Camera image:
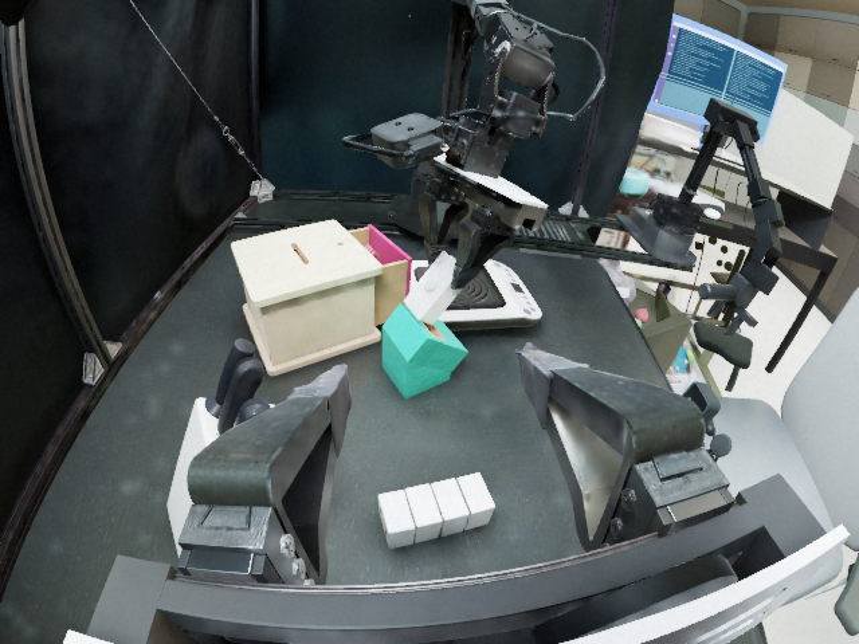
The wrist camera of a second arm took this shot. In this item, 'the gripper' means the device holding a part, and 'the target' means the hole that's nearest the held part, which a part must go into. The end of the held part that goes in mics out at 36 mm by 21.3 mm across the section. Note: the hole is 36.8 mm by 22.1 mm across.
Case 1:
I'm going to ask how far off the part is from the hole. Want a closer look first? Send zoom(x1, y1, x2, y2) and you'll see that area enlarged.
zoom(340, 250, 480, 390)
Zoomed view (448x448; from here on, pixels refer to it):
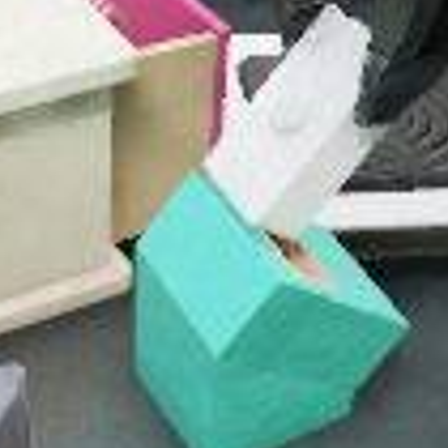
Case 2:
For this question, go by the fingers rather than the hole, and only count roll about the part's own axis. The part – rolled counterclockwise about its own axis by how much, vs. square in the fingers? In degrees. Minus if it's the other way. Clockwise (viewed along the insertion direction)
0.0
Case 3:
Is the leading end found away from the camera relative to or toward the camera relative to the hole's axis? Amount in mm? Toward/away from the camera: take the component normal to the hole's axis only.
Can't tell exactly from this view: probably between 12 mm toward and 11 mm away. A closer look or another angle would help.
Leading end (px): [246, 203]
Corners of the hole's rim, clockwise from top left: [241, 203], [281, 220], [336, 287], [297, 272]
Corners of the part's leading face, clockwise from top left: [201, 163], [241, 181], [291, 244], [251, 227]
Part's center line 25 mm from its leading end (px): [292, 147]
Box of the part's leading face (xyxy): [201, 163, 291, 244]
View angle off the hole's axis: 75.2°
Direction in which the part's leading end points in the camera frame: [-0.62, 0.75, 0.25]
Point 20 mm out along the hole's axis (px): [325, 200]
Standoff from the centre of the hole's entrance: 1 mm
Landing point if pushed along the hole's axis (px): [243, 207]
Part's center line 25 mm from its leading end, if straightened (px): [291, 146]
